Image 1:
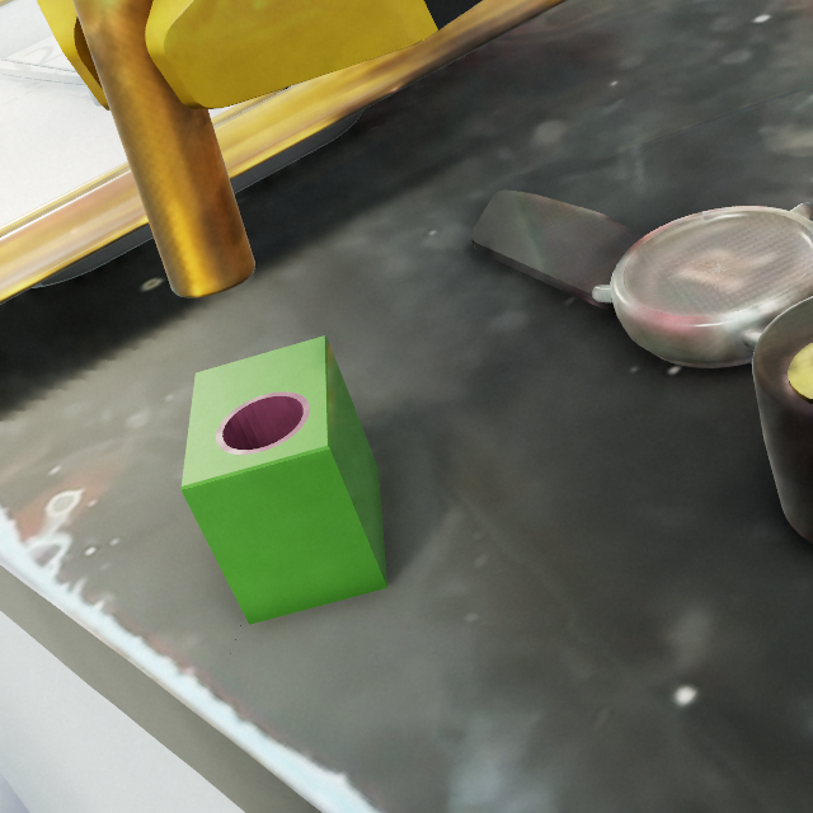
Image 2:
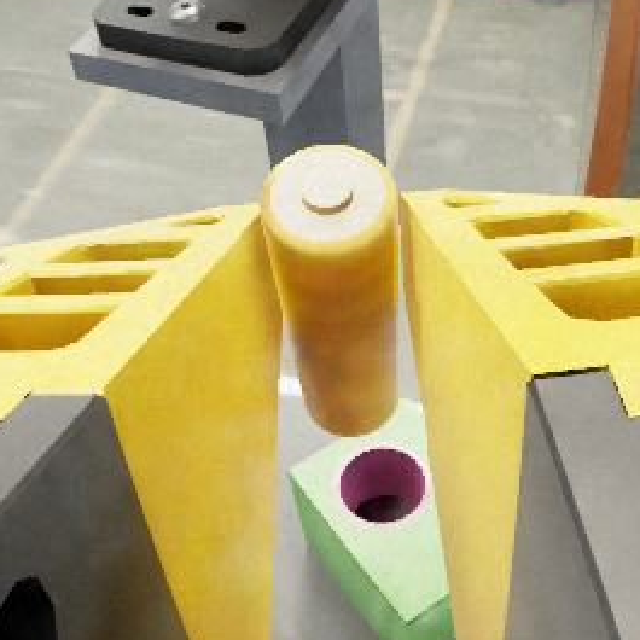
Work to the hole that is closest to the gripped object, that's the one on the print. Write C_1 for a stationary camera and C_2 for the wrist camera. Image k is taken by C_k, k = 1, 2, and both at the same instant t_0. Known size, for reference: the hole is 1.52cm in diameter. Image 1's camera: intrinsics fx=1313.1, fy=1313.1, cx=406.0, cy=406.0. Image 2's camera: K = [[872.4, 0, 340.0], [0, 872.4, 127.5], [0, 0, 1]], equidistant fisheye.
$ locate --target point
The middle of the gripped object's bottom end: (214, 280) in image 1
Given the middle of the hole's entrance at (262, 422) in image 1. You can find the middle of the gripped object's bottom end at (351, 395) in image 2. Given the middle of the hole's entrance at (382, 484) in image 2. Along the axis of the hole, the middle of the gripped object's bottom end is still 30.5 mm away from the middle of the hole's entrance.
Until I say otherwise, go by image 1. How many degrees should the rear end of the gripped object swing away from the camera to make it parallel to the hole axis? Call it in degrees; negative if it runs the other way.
-5

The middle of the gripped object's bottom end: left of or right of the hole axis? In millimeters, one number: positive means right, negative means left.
2.3

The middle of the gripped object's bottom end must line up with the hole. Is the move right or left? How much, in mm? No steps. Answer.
2.3 mm left

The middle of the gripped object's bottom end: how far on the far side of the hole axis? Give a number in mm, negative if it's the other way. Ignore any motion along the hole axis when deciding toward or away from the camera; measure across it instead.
-2.8
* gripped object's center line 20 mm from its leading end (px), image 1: (177, 164)
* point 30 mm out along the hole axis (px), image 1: (200, 281)
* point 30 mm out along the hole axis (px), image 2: (376, 397)
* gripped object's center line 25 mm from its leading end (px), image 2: (341, 312)
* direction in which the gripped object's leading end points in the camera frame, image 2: [0.06, 0.67, 0.74]
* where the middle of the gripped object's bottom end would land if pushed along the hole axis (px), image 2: (362, 484)
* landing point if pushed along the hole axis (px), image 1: (278, 424)
